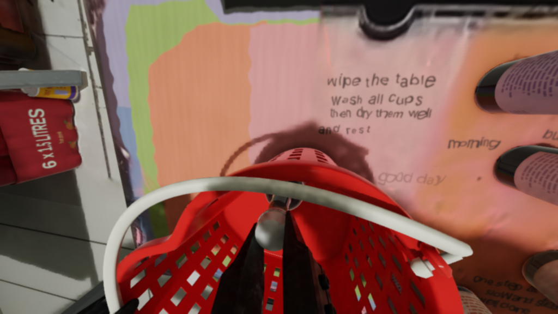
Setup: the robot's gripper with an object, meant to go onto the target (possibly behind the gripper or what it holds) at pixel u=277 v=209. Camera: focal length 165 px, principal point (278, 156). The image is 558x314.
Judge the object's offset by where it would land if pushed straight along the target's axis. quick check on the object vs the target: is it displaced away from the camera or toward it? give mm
away from the camera, 2.2 mm

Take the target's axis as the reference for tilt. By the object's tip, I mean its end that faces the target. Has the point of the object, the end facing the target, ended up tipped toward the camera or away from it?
Away from it

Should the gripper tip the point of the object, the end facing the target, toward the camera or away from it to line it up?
Toward the camera

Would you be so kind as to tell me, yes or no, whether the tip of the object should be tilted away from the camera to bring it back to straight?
No

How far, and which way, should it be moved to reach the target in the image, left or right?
1.8 mm left

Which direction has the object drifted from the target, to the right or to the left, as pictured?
It has drifted to the right.

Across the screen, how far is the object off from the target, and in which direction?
1.8 mm to the right
